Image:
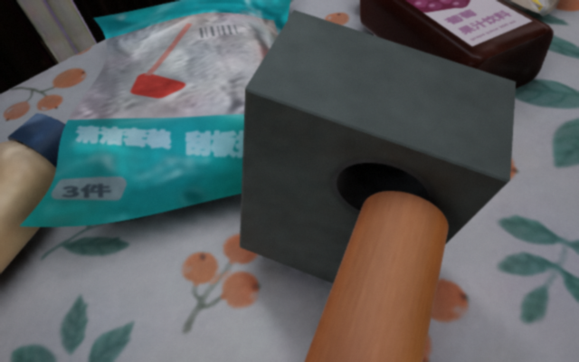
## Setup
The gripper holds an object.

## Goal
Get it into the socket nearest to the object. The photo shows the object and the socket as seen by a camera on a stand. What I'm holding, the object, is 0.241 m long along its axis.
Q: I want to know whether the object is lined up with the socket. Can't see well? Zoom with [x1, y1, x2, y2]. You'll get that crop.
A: [280, 90, 550, 360]
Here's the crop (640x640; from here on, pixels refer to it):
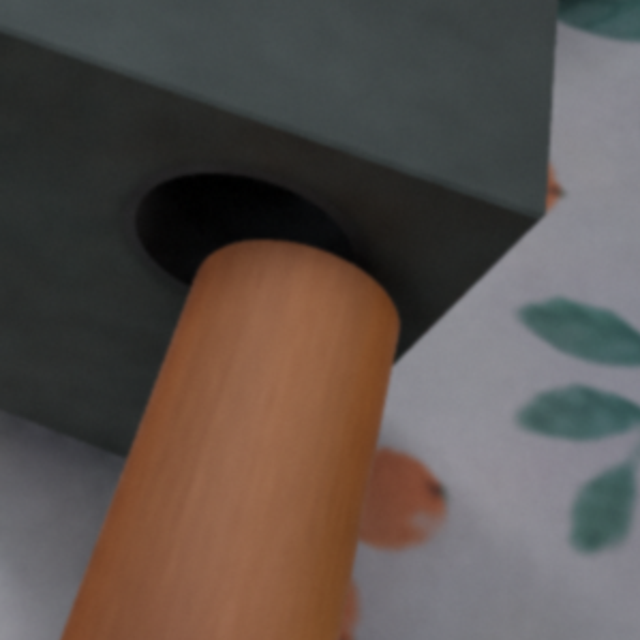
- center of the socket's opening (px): (240, 244)
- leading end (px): (295, 300)
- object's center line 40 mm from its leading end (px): (213, 589)
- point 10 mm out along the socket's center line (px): (223, 306)
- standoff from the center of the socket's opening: 2.8 mm
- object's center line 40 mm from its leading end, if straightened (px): (228, 596)
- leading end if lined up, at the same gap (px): (235, 261)
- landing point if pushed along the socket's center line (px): (299, 283)
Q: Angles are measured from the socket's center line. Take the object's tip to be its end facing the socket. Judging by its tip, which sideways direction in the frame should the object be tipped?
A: Left
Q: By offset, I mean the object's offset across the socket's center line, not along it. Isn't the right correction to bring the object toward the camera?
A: Yes
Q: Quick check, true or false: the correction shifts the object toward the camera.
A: True
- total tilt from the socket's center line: 3 degrees
